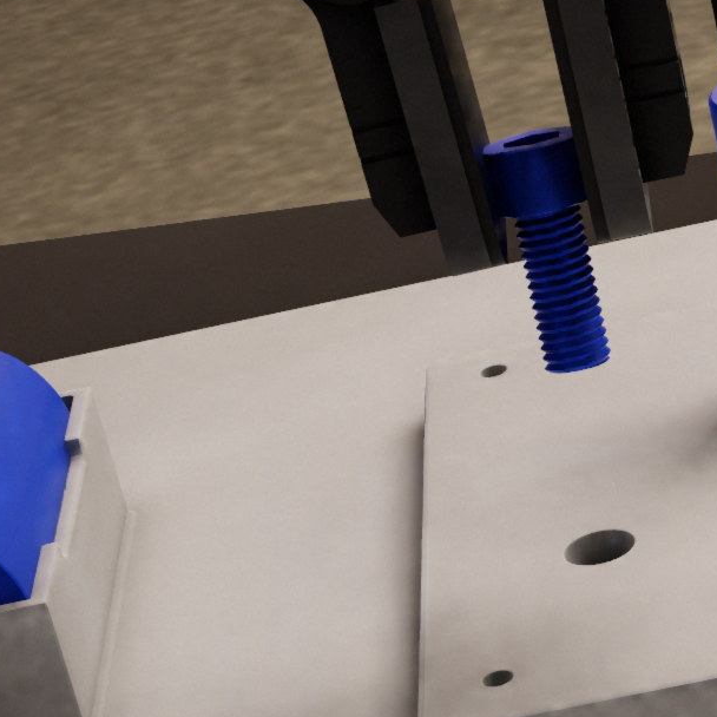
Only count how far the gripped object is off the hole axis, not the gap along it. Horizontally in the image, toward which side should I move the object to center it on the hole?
The left.

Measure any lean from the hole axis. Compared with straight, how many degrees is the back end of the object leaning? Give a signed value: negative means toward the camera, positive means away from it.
+10.8°

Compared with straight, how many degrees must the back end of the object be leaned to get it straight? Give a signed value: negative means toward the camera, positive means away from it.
-10.8°

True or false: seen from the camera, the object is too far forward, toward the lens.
True

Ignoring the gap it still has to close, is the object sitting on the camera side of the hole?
Yes

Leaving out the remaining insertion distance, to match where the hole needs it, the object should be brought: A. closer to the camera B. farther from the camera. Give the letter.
B
